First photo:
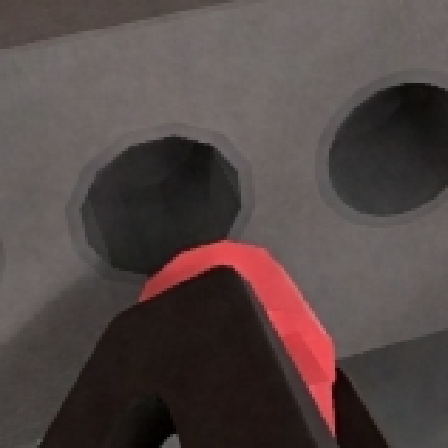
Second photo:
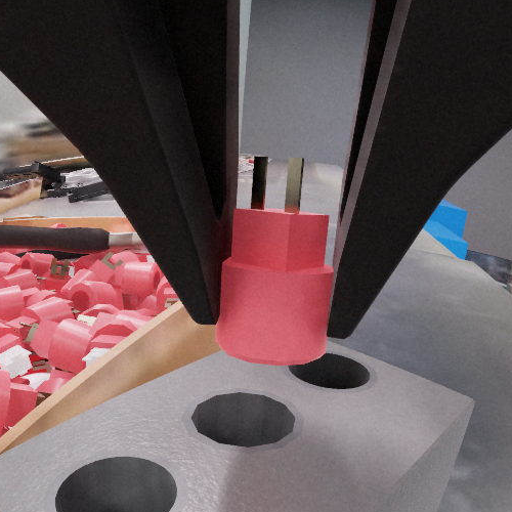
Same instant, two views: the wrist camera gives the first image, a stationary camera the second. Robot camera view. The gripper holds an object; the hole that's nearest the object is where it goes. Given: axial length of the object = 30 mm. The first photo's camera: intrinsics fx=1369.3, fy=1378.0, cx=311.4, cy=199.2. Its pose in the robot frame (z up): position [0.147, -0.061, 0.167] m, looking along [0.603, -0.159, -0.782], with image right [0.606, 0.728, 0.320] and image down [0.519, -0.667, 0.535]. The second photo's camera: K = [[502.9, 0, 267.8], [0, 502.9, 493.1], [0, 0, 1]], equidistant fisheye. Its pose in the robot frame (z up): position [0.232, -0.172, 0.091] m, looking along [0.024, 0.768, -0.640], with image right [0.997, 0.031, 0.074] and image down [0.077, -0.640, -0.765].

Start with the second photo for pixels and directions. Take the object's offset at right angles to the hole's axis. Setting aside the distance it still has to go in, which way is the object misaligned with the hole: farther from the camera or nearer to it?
Nearer
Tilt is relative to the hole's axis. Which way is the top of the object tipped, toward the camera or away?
away
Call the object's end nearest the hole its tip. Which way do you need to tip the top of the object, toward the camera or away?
toward
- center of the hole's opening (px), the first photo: [162, 207]
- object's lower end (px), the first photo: [209, 309]
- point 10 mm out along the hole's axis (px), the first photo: [185, 260]
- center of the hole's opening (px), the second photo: [243, 417]
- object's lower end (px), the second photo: [271, 347]
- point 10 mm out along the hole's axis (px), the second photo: [246, 365]
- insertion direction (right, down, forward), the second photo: [-0.07, 0.76, 0.64]
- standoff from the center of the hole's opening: 14.1 mm
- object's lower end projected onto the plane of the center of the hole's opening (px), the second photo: [264, 423]
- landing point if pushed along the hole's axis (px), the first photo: [176, 233]
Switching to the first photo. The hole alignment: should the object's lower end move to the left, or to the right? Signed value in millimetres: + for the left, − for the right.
0.3
